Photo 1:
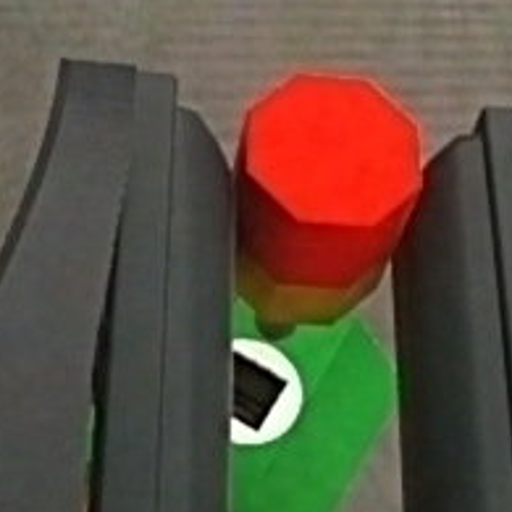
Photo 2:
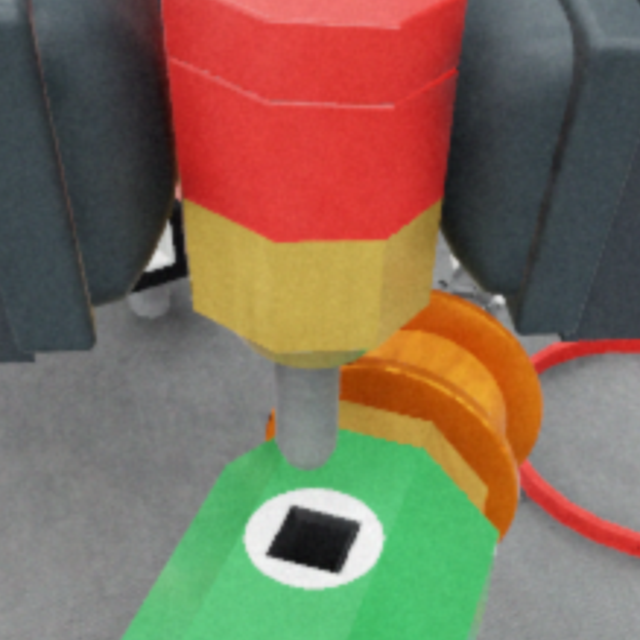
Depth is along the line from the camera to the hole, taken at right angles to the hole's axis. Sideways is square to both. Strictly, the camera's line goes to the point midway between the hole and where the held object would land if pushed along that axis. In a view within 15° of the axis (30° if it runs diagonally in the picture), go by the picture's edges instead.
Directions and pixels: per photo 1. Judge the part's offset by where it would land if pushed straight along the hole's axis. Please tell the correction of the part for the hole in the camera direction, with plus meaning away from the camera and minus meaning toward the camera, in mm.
-2.8 mm

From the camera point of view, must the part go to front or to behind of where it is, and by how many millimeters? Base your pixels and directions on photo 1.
To front, 2.8 mm

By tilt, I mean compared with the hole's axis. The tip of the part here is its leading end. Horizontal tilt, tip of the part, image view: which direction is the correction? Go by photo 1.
Left
